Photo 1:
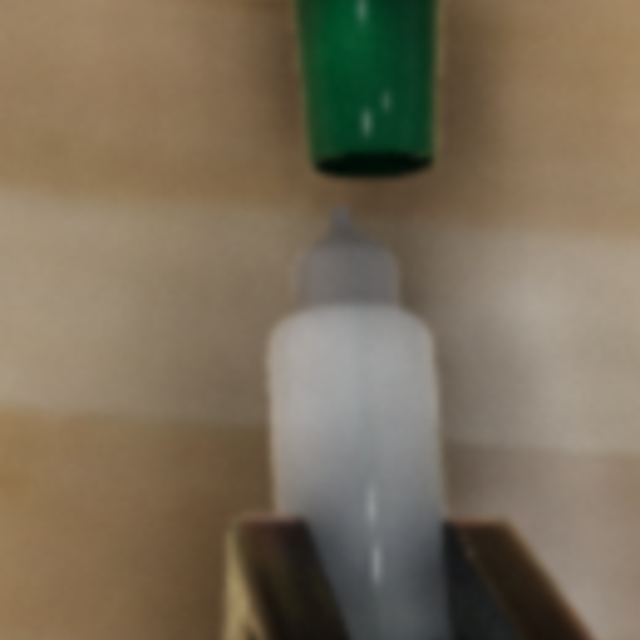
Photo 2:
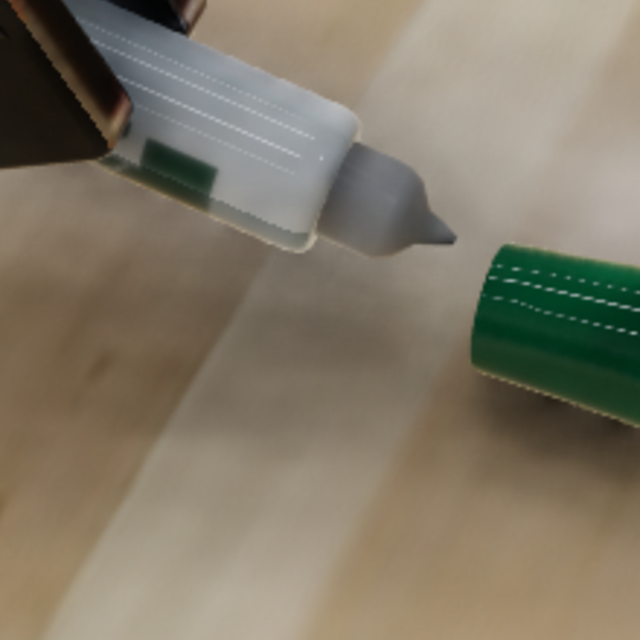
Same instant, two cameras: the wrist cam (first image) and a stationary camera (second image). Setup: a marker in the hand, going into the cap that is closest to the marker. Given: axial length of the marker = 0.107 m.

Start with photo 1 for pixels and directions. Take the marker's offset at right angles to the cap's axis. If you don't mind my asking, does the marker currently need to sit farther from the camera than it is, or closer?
farther
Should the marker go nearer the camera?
No
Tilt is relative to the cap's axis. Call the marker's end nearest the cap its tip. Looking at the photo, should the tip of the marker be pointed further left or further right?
It should be pointed further right.
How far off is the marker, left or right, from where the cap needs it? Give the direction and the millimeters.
3.8 mm left
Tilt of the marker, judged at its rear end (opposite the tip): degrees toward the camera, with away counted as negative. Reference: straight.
14.3°
